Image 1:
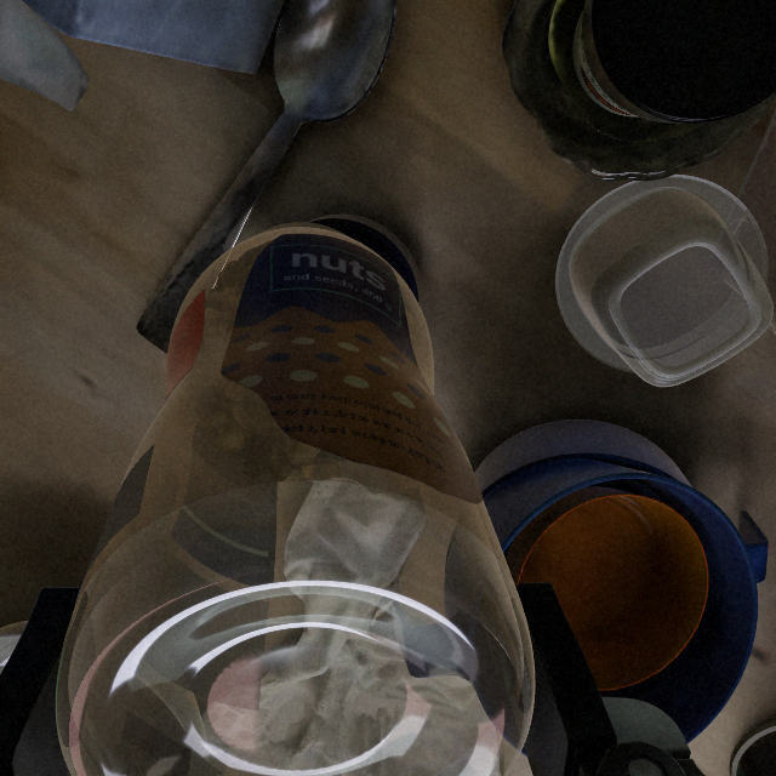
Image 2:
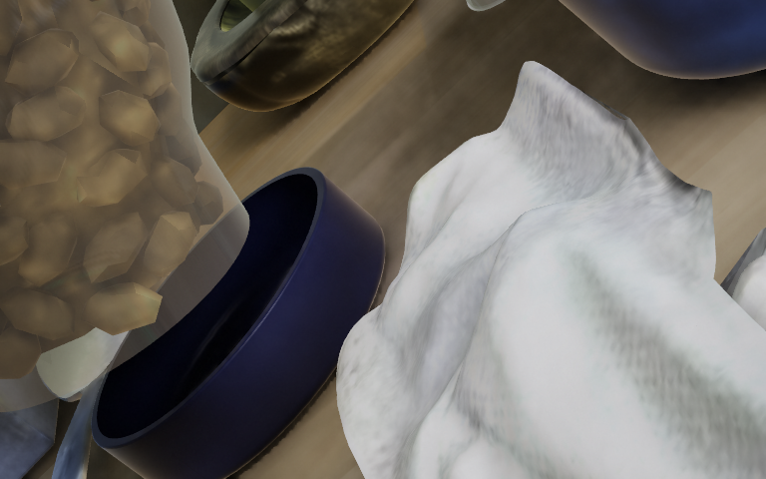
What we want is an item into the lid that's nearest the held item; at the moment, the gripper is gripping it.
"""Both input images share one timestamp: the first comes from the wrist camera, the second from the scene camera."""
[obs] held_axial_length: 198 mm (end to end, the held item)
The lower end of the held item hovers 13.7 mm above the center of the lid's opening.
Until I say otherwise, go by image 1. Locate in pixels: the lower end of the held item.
(302, 299)
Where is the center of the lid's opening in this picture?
(337, 301)
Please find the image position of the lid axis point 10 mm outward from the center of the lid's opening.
(332, 307)
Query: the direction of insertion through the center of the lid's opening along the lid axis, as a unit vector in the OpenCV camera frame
[0.15, -0.33, 0.93]
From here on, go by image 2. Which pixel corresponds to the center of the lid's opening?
(204, 301)
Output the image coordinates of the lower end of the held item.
(110, 302)
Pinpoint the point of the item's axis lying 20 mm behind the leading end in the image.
(48, 217)
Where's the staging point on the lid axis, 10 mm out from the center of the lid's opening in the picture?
(164, 269)
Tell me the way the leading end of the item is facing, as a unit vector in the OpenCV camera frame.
[0.49, 0.78, 0.38]
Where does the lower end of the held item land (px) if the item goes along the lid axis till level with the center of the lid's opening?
(166, 345)
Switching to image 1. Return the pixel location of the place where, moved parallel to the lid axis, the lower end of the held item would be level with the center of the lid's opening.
(311, 291)
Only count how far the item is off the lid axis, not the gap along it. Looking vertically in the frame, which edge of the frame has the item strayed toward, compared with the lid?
The top edge
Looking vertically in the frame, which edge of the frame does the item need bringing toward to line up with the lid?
The bottom edge
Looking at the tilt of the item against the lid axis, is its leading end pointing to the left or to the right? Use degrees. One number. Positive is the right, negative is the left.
-14
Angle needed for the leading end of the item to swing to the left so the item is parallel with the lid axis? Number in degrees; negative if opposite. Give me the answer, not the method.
-14
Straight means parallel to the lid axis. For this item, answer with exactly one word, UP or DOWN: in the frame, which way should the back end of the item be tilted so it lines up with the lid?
UP
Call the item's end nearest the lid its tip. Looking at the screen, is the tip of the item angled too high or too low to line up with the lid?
Too high
